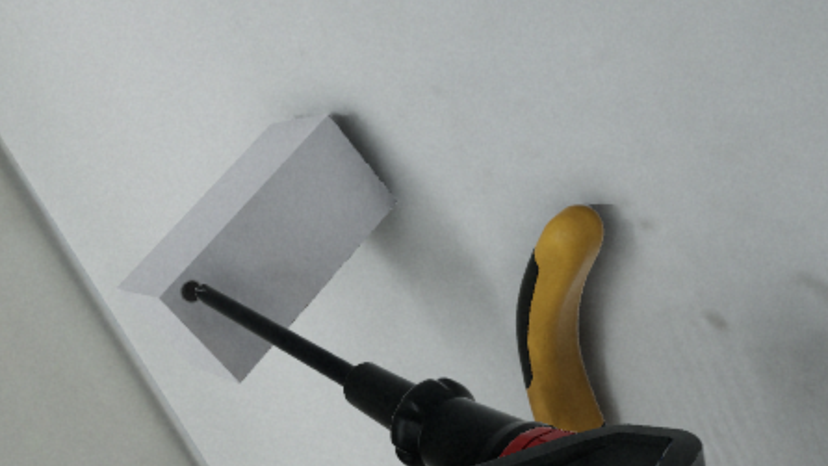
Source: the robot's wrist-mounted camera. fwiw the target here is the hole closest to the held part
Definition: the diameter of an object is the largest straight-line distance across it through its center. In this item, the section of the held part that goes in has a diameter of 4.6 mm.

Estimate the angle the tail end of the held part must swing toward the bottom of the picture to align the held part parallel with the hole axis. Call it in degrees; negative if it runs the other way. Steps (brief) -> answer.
Leading end at (197, 289)
50 mm back along its center line: (303, 350)
If it were straight, that would be at (295, 307)
The difference has a component of 41.8 px toward the bottom of the picture
At about 4.97 px/mm, that's 41.8 / 4.97 = 8.4 mm
Its tail end leans asin(8.4 / 50) = 10° that way, so its leading end points toward the top of the picture
=> -10
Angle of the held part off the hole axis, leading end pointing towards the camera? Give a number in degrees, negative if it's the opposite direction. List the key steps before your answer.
Leading end at (197, 289)
50 mm back along its center line: (303, 350)
If it were straight, that would be at (295, 307)
The difference has a component of 18.9 px further from the camera
At about 4.32 px/mm, that's 18.9 / 4.32 = 4.4 mm
Its tail end leans asin(4.4 / 50) = 5° that way, so its leading end points nearer to the camera
=> 5
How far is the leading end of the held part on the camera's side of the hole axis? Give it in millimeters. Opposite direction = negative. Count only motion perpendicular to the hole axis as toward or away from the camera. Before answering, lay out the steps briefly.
Leading end at (197, 289), hole at (191, 291)
Gap along the axis ≈ 10.3 mm
Pushed straight in, it lands at (181, 286)
Its miss has a component of 11.2 px nearer to the camera
Scale that way ≈ 3.59 px/mm
Offset = 11.2 / 3.59 = 3.1 mm
=> 3.1
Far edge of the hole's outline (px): (201, 293)
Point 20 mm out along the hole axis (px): (224, 297)
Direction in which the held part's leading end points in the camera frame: [-0.46, -0.24, 0.86]
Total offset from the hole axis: 3.2 mm
